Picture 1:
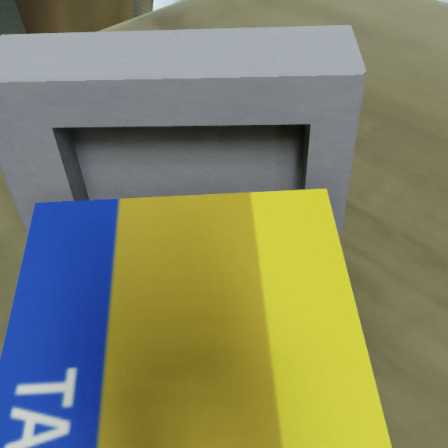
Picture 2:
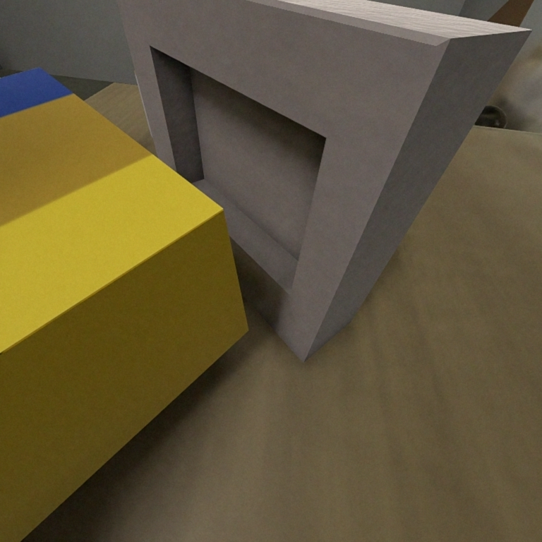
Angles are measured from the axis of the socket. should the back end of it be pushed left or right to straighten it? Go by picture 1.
left
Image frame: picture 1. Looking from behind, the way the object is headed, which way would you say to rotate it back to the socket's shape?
Counterclockwise.
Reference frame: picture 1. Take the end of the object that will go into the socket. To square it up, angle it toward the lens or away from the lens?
Away from the lens
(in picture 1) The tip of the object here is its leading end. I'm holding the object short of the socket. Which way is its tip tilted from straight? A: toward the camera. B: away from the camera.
A
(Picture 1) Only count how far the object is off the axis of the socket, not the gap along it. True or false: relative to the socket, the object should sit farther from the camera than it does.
False
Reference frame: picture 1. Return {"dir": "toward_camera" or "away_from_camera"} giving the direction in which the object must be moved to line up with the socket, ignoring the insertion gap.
{"dir": "toward_camera"}
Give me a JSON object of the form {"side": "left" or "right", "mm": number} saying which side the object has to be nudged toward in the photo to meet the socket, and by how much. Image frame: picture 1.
{"side": "left", "mm": 3.1}
